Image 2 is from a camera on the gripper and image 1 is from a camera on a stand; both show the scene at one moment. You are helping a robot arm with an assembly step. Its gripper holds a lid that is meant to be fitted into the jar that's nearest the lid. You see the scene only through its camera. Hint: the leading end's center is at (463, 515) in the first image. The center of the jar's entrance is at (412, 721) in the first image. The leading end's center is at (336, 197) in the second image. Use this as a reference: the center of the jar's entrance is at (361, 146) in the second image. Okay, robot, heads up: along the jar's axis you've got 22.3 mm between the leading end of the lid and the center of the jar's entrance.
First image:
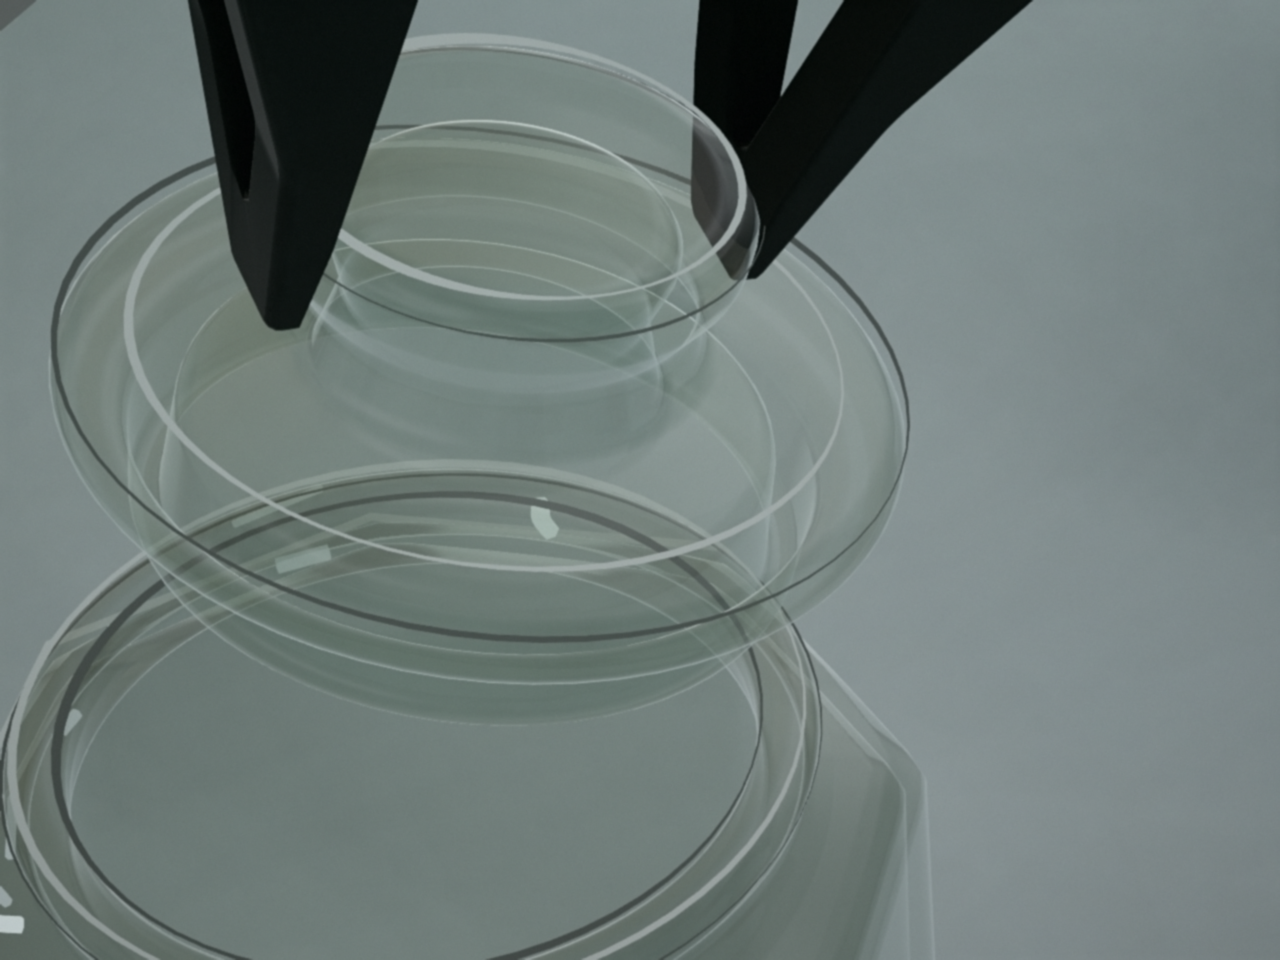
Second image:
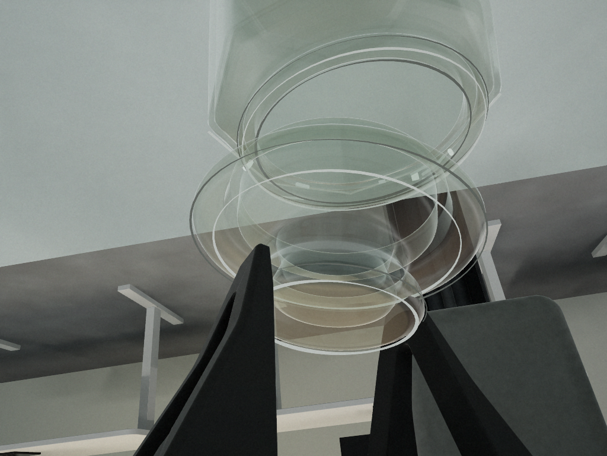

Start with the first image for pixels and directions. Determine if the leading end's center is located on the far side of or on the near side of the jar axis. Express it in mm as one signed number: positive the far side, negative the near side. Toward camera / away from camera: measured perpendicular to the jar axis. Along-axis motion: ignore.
9.0
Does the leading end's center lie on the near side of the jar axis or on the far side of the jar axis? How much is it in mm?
9.0 mm to the far side
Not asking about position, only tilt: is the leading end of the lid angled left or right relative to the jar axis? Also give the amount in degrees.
11.8° left
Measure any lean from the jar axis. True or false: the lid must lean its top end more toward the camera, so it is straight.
True
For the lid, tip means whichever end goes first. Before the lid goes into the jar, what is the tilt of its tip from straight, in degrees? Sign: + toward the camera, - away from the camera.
+1.8°
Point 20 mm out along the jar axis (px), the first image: (394, 591)
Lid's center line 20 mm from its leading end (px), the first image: (483, 374)
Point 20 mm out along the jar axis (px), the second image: (370, 188)
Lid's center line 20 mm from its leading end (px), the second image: (334, 243)
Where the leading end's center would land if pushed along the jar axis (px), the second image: (329, 149)
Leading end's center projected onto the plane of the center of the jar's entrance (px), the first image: (480, 660)
